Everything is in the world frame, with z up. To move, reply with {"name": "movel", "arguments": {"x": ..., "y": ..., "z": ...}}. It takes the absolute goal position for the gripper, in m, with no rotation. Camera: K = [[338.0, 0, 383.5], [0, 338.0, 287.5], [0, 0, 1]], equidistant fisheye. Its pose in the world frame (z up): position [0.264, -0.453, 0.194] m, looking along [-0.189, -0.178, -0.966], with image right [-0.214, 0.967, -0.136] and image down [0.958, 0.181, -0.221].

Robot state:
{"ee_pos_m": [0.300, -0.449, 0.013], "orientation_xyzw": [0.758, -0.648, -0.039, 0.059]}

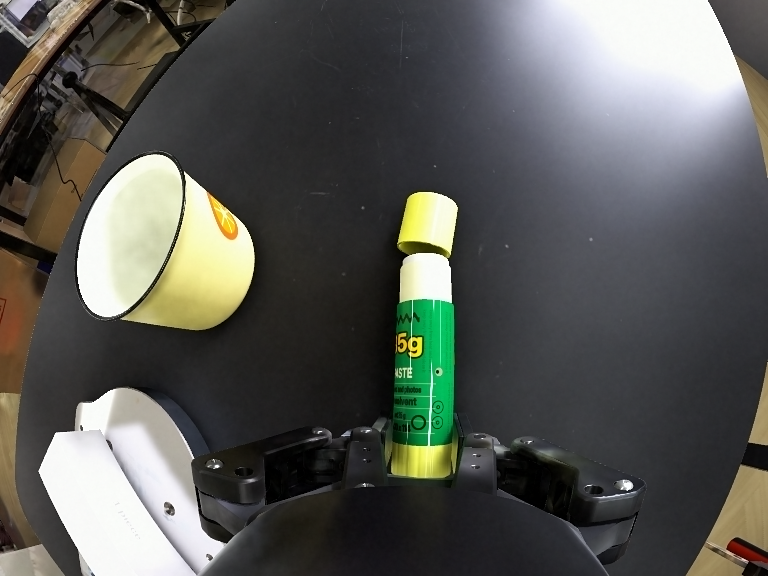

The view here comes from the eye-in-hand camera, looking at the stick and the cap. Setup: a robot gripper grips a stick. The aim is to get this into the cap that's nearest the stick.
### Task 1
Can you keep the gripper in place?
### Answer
{"name": "movel", "arguments": {"x": 0.300, "y": -0.449, "z": 0.013}}
